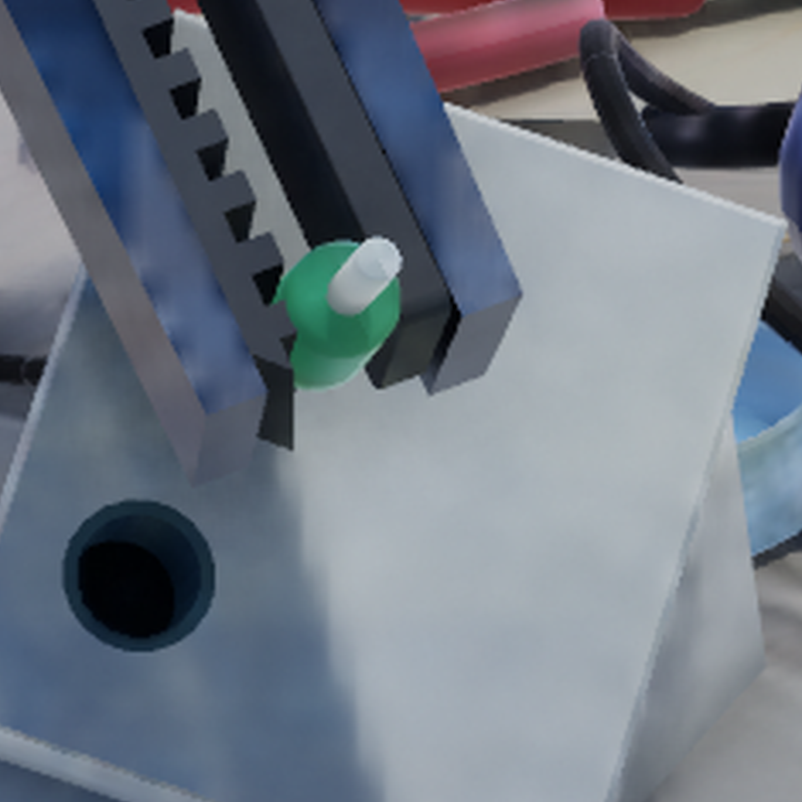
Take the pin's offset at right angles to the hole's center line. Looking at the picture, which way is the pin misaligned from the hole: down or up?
Up
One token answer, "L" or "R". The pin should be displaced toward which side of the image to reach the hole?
L
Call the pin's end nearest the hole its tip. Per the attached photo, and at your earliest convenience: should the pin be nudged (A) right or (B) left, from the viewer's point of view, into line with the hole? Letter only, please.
B
